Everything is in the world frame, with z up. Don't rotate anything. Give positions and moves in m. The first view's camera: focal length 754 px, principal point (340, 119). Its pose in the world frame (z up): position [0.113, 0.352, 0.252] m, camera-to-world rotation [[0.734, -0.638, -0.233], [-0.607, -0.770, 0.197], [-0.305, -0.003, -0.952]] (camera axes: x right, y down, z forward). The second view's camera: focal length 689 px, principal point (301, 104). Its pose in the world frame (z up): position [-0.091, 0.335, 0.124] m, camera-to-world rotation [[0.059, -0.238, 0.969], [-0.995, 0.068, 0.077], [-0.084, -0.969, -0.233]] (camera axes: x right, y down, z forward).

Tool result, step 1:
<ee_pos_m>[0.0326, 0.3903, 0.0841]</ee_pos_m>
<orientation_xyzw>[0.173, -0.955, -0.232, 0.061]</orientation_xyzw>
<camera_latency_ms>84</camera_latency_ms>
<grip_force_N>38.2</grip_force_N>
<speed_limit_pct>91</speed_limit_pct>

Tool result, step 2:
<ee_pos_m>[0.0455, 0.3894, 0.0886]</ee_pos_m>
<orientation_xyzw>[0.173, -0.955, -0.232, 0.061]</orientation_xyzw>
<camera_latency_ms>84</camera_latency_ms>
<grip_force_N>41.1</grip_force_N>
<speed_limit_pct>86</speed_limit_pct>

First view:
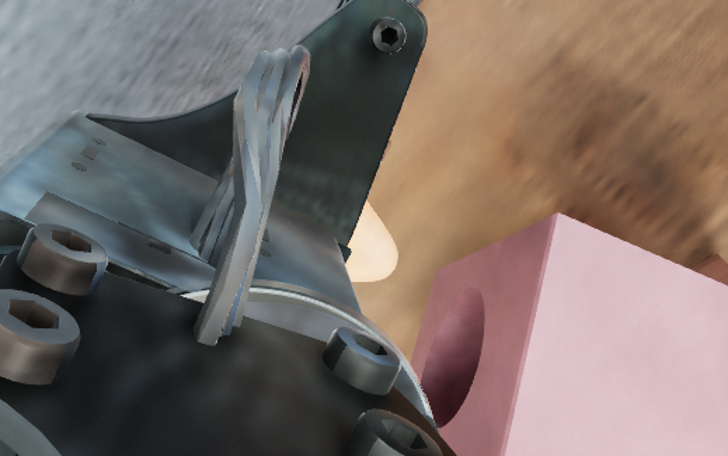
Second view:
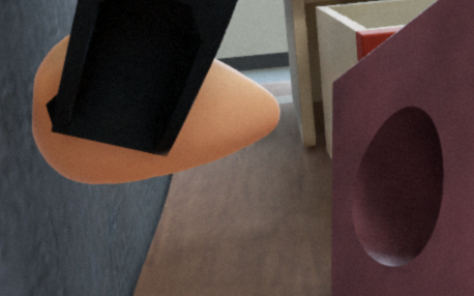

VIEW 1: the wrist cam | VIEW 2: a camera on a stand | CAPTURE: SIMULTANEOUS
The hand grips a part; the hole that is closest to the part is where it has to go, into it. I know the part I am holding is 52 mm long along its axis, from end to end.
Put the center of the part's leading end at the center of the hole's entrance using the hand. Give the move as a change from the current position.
[-0.0078, -0.0250, -0.0164]
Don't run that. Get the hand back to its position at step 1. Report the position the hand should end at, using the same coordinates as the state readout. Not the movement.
[0.0326, 0.3903, 0.0841]
